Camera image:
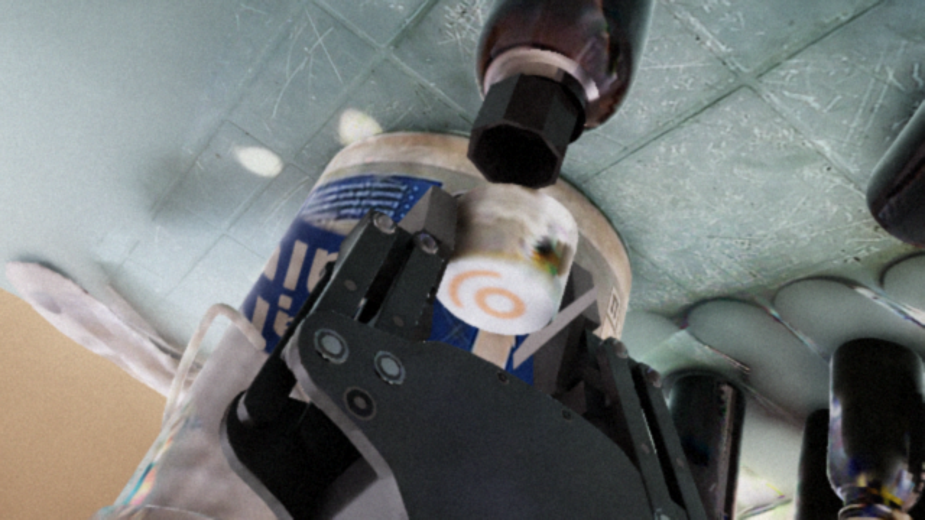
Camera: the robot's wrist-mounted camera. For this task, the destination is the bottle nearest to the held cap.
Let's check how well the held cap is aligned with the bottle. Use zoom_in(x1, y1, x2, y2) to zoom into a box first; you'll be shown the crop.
zoom_in(380, 80, 710, 410)
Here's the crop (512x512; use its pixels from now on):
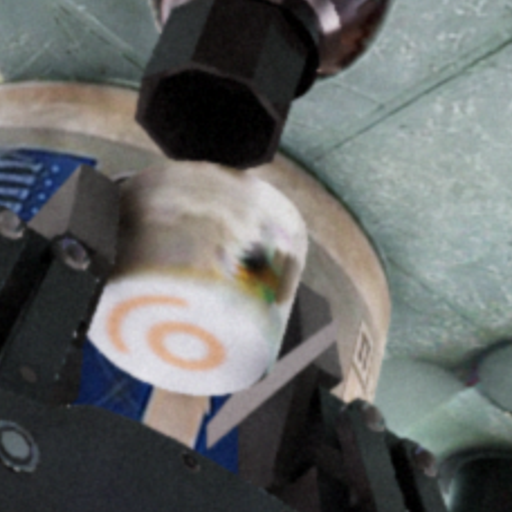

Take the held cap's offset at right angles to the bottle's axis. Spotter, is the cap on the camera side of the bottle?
Yes

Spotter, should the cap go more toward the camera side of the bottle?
No

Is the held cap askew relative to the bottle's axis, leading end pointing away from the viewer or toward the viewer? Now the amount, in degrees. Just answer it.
0 degrees

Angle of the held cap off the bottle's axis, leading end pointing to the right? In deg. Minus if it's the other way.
-2

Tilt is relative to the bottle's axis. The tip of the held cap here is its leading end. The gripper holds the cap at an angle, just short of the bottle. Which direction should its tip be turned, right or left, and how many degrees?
Right, 2 degrees
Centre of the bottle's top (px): [208, 121]
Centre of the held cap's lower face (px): [207, 230]
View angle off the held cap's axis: 52 degrees
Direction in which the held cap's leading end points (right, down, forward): [0.26, -0.78, 0.57]
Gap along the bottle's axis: 23.1 mm
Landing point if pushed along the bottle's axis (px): [244, 126]
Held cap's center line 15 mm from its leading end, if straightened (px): [181, 306]
